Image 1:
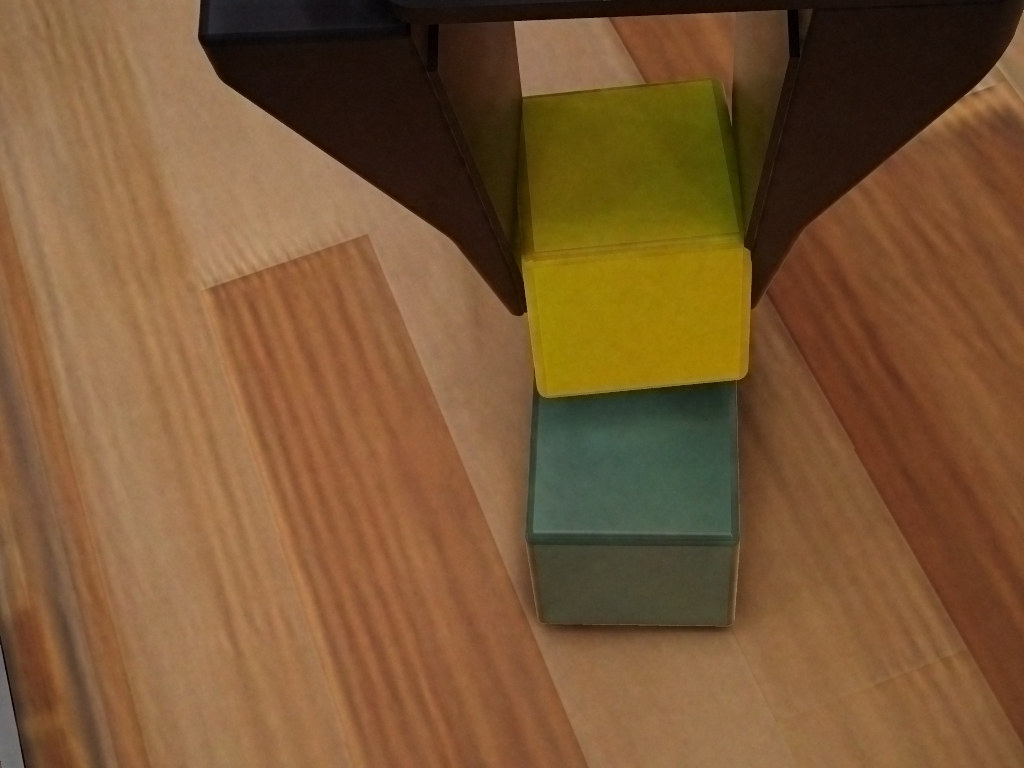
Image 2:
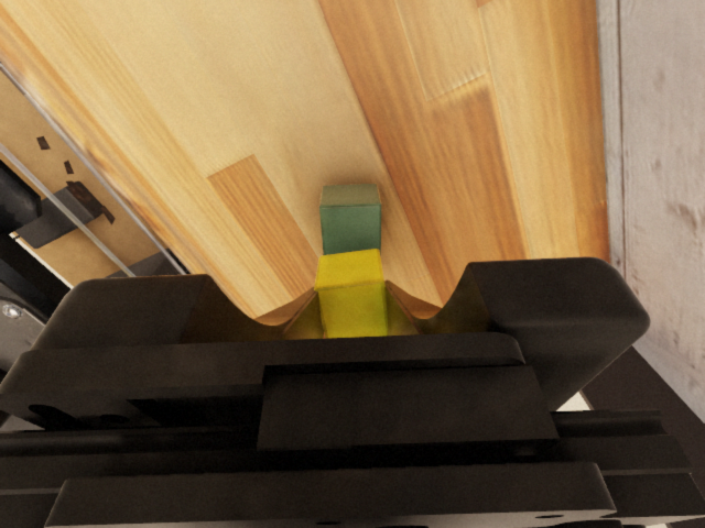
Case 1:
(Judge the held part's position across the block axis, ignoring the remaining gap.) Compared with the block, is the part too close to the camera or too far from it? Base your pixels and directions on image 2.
Too far
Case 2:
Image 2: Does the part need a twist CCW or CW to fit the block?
It needs a 6.4° twist CW.
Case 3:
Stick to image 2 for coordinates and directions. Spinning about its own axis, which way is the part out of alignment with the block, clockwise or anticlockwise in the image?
It's out anticlockwise.
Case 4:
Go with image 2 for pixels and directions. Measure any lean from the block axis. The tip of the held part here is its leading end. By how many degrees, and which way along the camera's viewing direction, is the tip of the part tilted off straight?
4.0° away from the camera
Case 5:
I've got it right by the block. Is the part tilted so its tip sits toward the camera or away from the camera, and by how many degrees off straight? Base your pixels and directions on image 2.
Tip away from the camera, 4.0°
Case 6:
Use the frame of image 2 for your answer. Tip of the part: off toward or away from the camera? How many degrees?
Away, 4.0°
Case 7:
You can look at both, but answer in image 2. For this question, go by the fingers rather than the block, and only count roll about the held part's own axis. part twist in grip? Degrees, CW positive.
-5.4°
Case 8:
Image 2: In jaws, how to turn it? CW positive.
+5.4°
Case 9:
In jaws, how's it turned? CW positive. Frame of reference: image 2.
-5.4°
